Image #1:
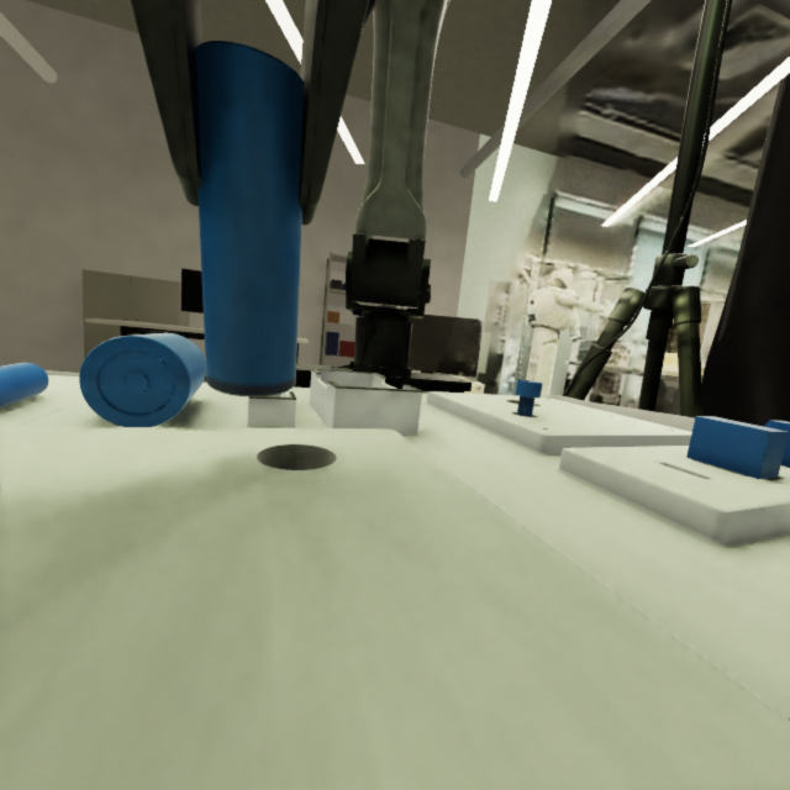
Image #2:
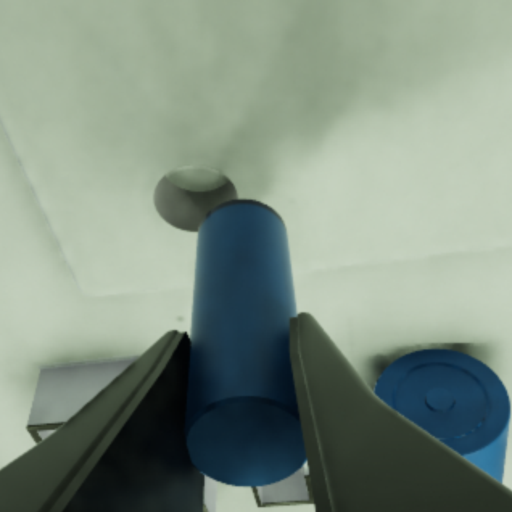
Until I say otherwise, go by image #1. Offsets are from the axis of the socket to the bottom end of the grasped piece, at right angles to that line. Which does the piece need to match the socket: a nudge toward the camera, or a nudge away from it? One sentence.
It needs a nudge away from the camera.

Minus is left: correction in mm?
10 mm

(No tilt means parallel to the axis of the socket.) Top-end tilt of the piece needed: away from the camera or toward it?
The top end needs tilting 10° away from the camera.
